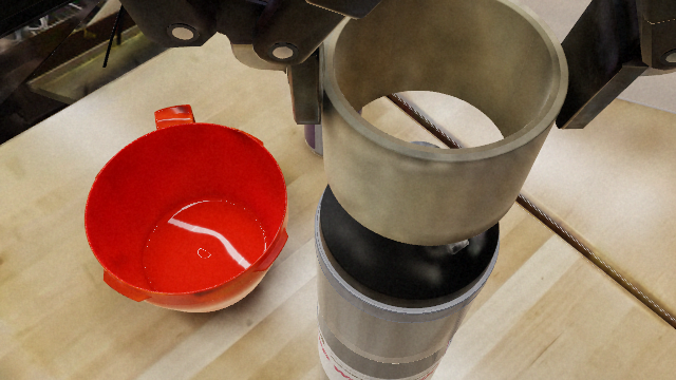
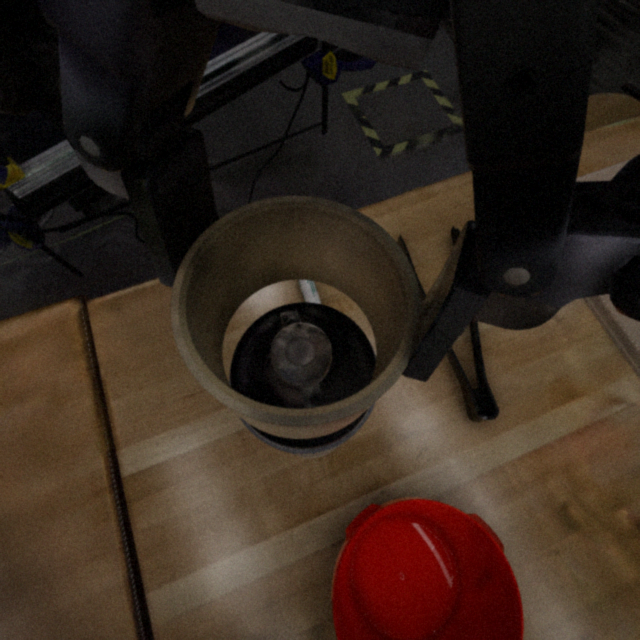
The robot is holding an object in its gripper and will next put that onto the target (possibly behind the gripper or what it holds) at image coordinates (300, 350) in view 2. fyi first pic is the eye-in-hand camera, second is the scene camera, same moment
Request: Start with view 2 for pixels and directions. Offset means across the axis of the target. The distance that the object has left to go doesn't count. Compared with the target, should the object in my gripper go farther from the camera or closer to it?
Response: It should go farther from the camera.
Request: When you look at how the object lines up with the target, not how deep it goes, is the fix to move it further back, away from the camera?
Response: Yes
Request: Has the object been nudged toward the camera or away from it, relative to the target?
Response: Toward it
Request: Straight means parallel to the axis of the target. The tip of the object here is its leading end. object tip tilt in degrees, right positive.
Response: -2
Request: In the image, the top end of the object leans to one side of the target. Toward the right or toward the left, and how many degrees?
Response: Toward the right, 2°
